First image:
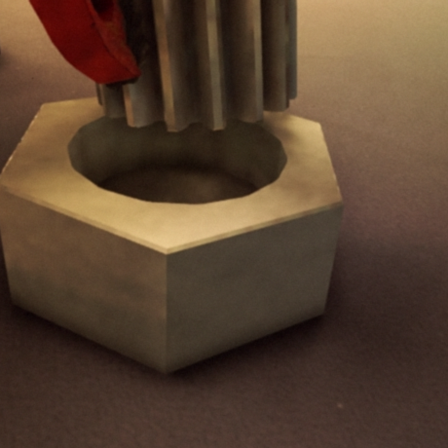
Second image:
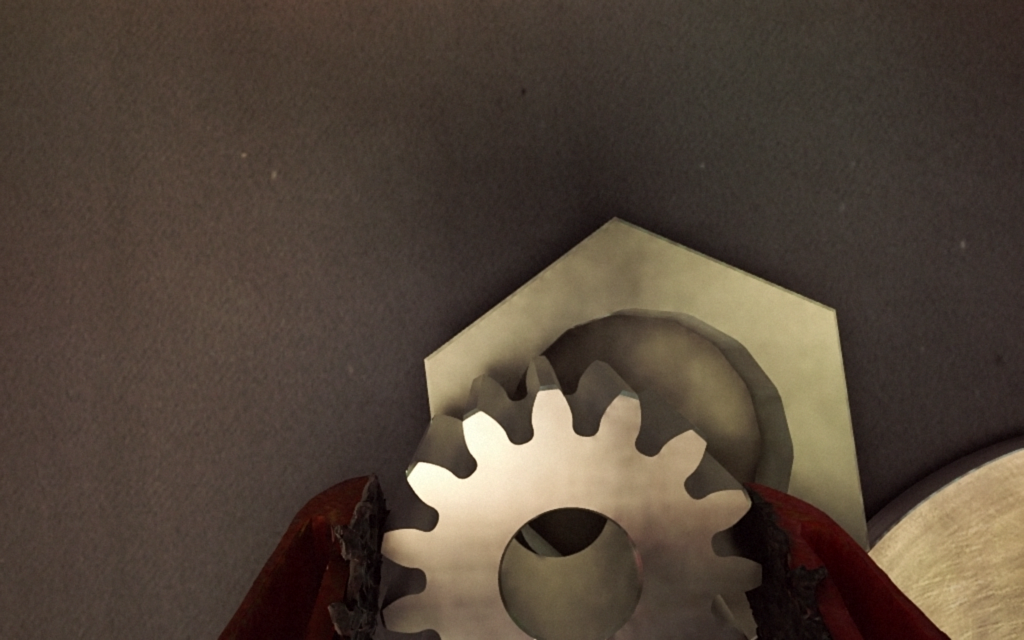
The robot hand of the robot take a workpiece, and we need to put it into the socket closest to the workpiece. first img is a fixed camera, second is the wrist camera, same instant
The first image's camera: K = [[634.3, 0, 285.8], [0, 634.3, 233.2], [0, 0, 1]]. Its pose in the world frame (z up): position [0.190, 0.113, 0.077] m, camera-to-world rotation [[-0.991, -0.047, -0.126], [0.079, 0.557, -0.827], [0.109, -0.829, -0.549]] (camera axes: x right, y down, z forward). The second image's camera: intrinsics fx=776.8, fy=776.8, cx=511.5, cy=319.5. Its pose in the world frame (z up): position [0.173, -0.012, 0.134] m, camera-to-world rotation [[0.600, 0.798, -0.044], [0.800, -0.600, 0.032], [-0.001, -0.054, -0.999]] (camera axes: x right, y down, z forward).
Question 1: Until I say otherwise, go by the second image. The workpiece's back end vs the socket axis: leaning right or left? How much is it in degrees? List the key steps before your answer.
Leading end at x=555, y=504
20 mm back along its center line: x=567, y=559
If it were straight, that would be at x=565, y=535
The difference has a component of 1.5 px right
At about 8.66 px/mm, that's 1.5 / 8.66 = 0.2 mm
Its back end leans asin(0.2 / 20) = 1° that way, so its leading end points left
=> 1° right

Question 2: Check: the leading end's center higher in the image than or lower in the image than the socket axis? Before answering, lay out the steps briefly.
Leading end at x=555, y=504, socket at x=646, y=454
Gap along the axis ≈ 5.2 mm
Pushed straight in, it lands at x=553, y=497
Its miss has a component of 43.2 px toward the bottom of the picture
Scale that way ≈ 6.82 px/mm
Offset = 43.2 / 6.82 = 6.3 mm
=> Lower

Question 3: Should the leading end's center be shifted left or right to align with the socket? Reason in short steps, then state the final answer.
Leading end at x=555, y=504, socket at x=646, y=454
Gap along the axis ≈ 5.2 mm
Pushed straight in, it lands at x=553, y=497
Its miss has a component of 92.6 px left
Scale that way ≈ 6.76 px/mm
Offset = 92.6 / 6.76 = 13.7 mm
=> Right

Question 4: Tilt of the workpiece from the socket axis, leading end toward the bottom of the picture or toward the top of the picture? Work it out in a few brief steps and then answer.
Leading end at x=555, y=504
20 mm back along its center line: x=567, y=559
If it were straight, that would be at x=565, y=535
The difference has a component of 23.8 px toward the bottom of the picture
At about 8.79 px/mm, that's 23.8 / 8.79 = 2.7 mm
Its back end leans asin(2.7 / 20) = 8° that way, so its leading end points toward the top of the picture
=> Up
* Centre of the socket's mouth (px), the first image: x=180, y=148
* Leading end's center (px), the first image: x=199, y=97
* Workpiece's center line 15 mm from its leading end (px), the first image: x=193, y=26
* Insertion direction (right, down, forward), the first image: [-0.11, 0.83, 0.55]
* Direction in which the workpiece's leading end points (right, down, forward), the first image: [0.01, 0.87, 0.50]
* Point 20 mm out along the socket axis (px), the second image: x=674, y=473
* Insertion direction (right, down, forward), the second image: [0.00, 0.05, 1.00]
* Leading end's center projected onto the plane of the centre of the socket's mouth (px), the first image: x=198, y=119

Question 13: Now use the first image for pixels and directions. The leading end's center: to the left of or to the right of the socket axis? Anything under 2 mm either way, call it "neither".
Right

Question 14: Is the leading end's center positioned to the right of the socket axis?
Yes
